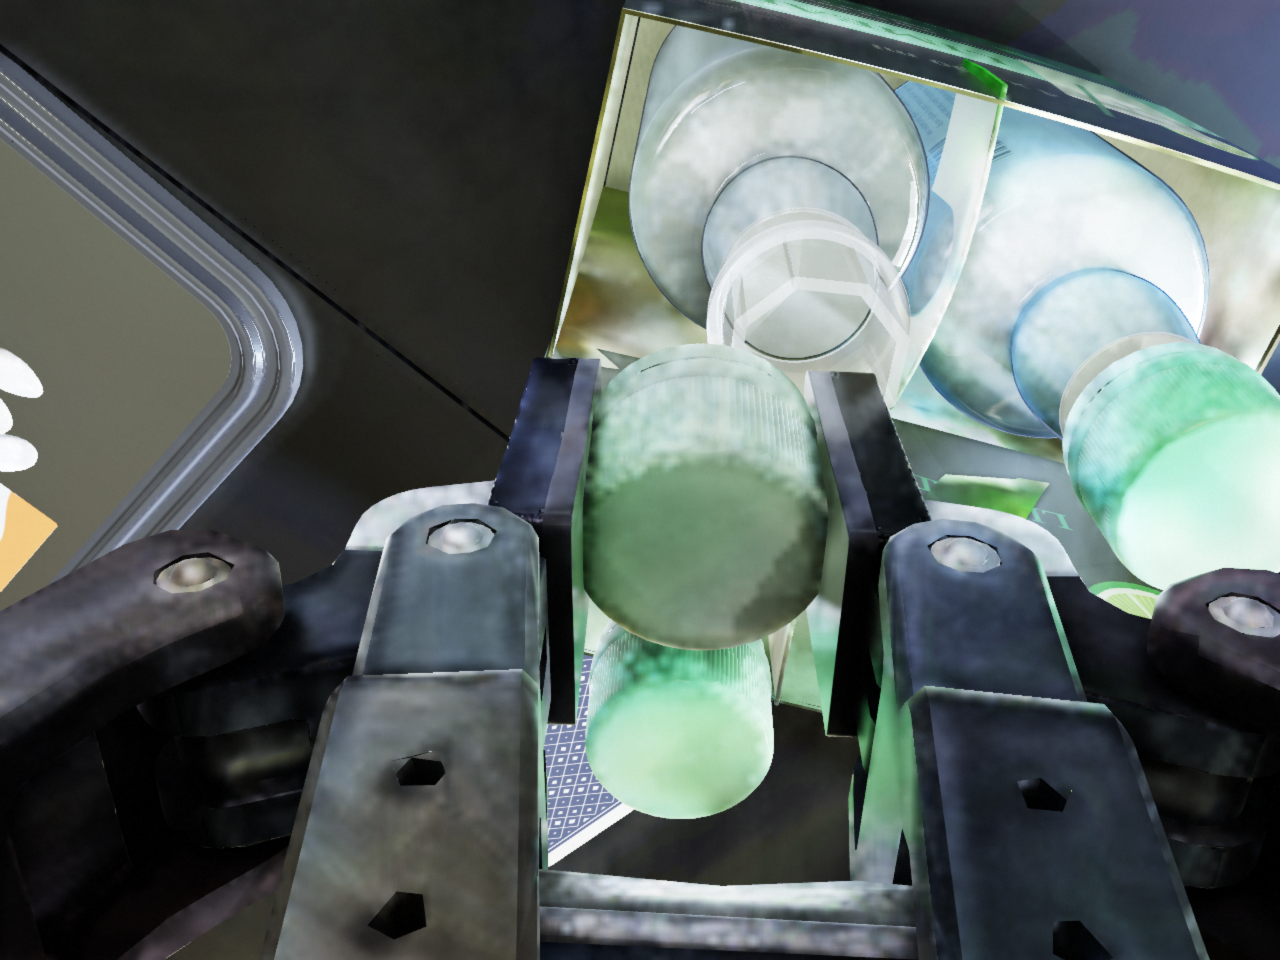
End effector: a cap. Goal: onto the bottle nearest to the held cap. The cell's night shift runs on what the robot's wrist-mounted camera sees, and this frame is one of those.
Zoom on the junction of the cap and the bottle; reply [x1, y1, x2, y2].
[350, 150, 1010, 810]
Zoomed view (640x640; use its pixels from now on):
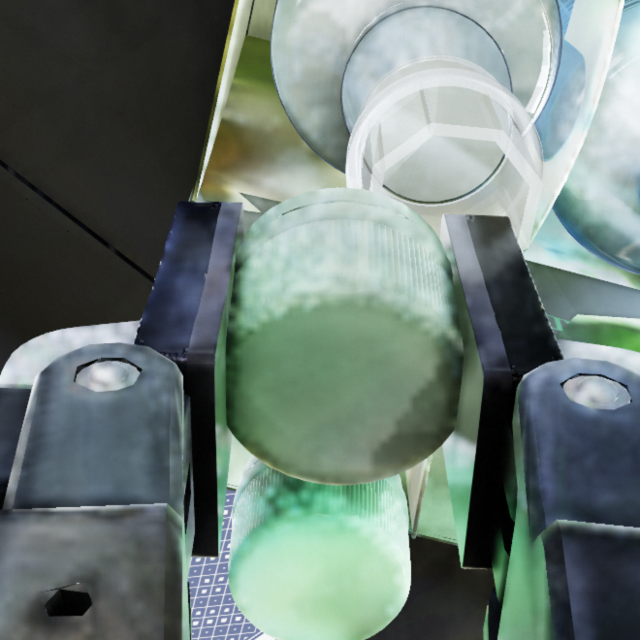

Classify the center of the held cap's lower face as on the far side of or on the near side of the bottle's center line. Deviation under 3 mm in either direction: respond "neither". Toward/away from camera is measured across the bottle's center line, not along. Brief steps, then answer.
Leading end at [339, 286], bottle at [452, 206]
Gap along the axis ≈ 6.9 mm
Pushed straight on, it lands at [339, 259]
Its miss has a component of 38.1 px to the far side
Scale that way ≈ 7.85 px/mm
Offset = 38.1 / 7.85 = 4.9 mm
Answer: Far side

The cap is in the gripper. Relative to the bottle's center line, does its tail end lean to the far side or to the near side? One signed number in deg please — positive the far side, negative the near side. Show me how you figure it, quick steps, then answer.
Leading end at [339, 286]
20 mm back along its center line: [341, 395]
If it were straight, that would be at [340, 379]
The difference has a component of 16.0 px to the far side
At about 8.77 px/mm, that's 16.0 / 8.77 = 1.8 mm
Its tail end leans asin(1.8 / 20) = 5° that way, so its leading end points to the near side
Answer: 5
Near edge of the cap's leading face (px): [324, 187]
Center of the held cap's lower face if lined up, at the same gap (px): [458, 231]
